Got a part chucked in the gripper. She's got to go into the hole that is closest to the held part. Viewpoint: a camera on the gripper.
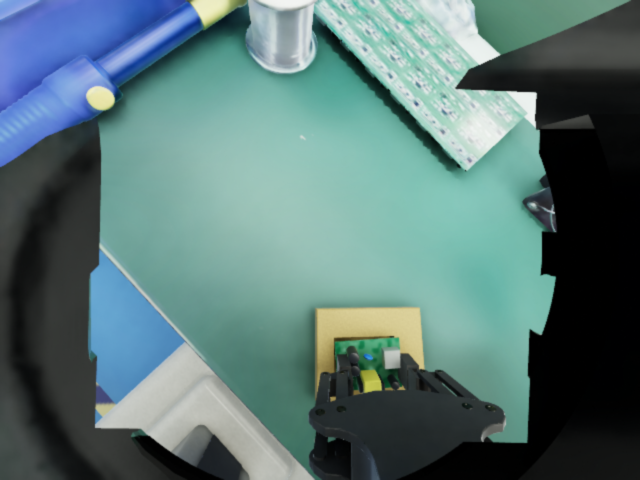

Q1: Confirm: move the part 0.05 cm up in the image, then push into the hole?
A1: Not yet. That move goes the wrong way. Tilt the part's rear end 6 deg right and 10 deg up in the image, pivoting on its leading end. Twist it 4 deg clockwise, as seen from its rear end. Move the part 0.05 cm down in the image. Then guide it straight in.
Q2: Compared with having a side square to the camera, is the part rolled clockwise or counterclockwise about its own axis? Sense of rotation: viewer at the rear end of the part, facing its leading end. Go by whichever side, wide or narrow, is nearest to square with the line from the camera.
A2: clockwise
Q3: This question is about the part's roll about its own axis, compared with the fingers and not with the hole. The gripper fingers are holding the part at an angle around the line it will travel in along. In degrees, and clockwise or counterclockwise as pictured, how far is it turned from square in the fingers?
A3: 3 degrees, counterclockwise
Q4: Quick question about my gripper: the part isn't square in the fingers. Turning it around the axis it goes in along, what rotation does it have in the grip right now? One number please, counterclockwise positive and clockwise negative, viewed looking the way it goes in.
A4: 3°
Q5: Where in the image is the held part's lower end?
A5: (368, 363)
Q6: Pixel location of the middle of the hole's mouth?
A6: (365, 361)
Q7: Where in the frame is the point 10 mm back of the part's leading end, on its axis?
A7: (371, 370)
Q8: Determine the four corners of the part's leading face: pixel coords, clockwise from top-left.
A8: (334, 341), (398, 337), (401, 385), (337, 390)
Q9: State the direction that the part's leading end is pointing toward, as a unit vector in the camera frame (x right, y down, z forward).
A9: [-0.02, 0.02, 1.00]
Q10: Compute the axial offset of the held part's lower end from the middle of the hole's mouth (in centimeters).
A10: 0.75
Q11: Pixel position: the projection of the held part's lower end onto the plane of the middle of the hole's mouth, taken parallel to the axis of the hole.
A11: (365, 361)
